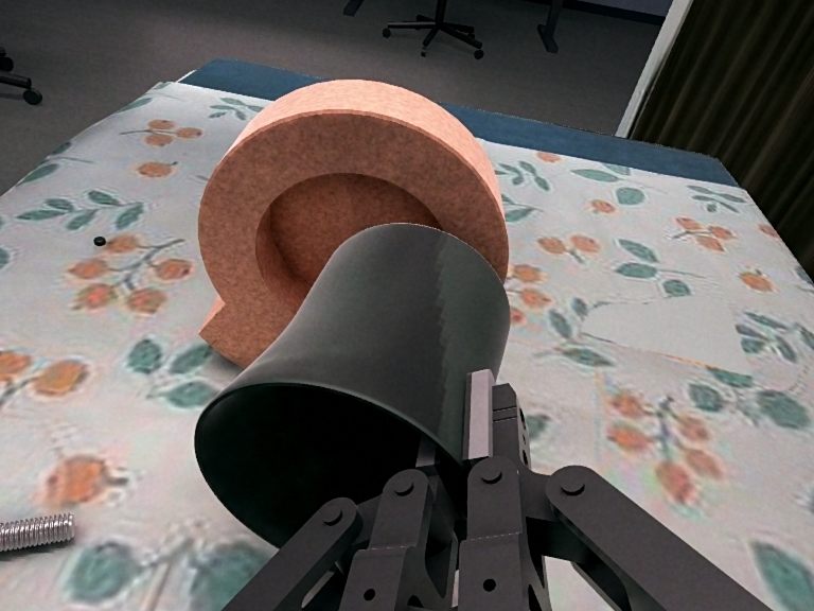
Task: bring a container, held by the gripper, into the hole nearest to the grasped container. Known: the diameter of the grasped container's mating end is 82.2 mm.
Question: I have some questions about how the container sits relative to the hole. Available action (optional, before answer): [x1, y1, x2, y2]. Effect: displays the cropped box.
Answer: [110, 0, 600, 490]
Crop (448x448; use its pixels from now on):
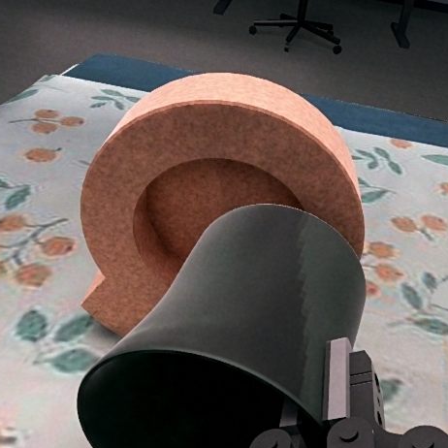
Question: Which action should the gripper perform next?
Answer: Tilt the container's tail end 12 deg right, pivoting on its leading end. Shift the container 28.8 mm left and 8.6 mm toward the camera. Then slide it straight in.
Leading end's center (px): x=278, y=281
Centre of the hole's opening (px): x=222, y=240
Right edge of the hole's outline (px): x=310, y=253
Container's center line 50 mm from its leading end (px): x=246, y=354
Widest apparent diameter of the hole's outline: 181 px
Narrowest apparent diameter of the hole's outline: 146 px
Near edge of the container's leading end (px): x=292, y=206
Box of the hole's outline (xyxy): [132, 158, 311, 307]
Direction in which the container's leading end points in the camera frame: [0.26, -0.57, 0.78]
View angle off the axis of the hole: 36 deg
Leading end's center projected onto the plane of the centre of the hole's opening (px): x=279, y=263
